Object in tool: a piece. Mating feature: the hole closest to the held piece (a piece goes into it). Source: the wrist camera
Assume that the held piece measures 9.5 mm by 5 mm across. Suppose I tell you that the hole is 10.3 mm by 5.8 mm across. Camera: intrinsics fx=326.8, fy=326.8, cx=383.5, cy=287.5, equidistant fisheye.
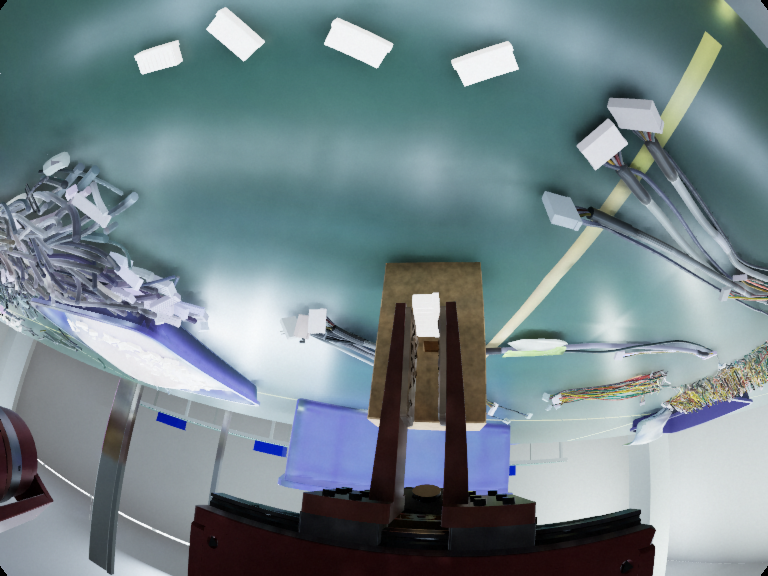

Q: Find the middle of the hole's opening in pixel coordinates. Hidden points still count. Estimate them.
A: (433, 346)
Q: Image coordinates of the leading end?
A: (428, 332)
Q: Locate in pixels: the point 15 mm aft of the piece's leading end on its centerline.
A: (426, 308)
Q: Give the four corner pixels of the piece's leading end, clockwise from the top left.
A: (417, 328), (440, 327), (440, 337), (416, 338)
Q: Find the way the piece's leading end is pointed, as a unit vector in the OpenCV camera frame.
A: [0.16, 0.70, 0.70]
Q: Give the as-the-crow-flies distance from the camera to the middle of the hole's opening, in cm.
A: 16.1 cm
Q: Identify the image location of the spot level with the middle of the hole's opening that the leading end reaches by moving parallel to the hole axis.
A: (431, 358)
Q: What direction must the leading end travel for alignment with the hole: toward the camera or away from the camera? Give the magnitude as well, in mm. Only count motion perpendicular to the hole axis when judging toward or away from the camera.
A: 6 mm away
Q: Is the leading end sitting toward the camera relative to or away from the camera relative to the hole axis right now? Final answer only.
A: toward
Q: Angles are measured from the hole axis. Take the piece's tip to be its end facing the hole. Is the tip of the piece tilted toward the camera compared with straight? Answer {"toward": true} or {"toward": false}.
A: {"toward": true}
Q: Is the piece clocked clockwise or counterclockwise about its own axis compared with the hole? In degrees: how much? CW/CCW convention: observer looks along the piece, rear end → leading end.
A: 2° counterclockwise
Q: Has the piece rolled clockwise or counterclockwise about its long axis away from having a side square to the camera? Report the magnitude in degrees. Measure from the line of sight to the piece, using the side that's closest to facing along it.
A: 4° clockwise
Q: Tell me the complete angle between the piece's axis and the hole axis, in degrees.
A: 12
